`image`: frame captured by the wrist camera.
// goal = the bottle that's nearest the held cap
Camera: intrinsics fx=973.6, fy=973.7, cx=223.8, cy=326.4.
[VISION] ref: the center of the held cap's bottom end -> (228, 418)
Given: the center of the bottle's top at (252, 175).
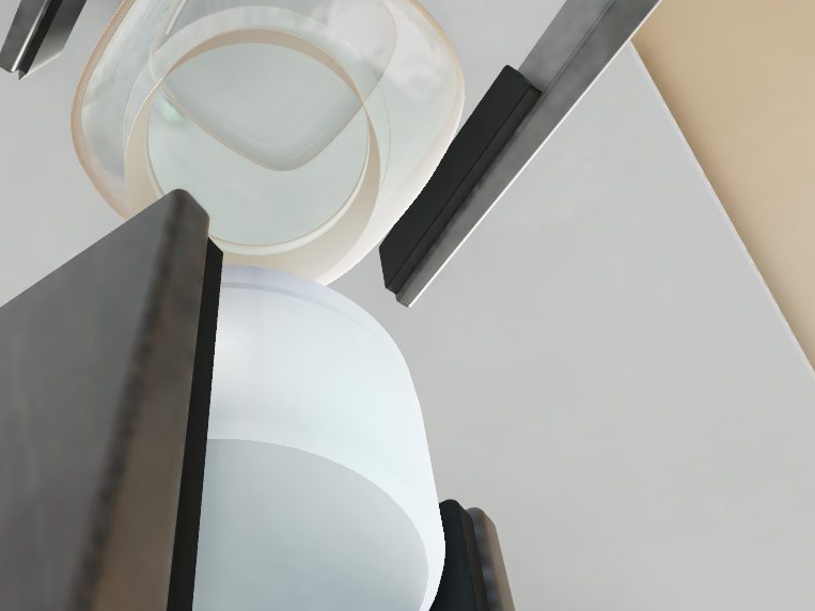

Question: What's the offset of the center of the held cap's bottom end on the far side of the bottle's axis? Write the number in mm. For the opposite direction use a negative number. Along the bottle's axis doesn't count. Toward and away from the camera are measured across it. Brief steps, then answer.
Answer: Leading end at (228, 418), bottle at (252, 175)
Gap along the axis ≈ 35.5 mm
Pushed straight on, it lands at (242, 299)
Its miss has a component of 124.5 px to the far side
Scale that way ≈ 7.33 px/mm
Offset = 124.5 / 7.33 = 17.0 mm
=> +17.0
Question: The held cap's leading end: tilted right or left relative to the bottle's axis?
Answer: Left
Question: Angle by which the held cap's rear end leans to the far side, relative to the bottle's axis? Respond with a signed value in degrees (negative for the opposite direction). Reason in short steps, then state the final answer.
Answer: Leading end at (228, 418)
20 mm back along its center line: (223, 580)
If it were straight, that would be at (214, 528)
The difference has a component of 55.5 px to the far side
At about 10.17 px/mm, that's 55.5 / 10.17 = 5.5 mm
Its rear end leans asin(5.5 / 20) = 16° that way, so its leading end points to the near side
=> +16
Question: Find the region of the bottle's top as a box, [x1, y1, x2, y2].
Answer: [124, 42, 380, 295]
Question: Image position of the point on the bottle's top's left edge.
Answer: (124, 158)
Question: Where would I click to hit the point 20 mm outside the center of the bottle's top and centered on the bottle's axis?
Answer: (246, 215)
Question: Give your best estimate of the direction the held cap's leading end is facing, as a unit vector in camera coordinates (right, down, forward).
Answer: [0.02, -0.61, 0.79]
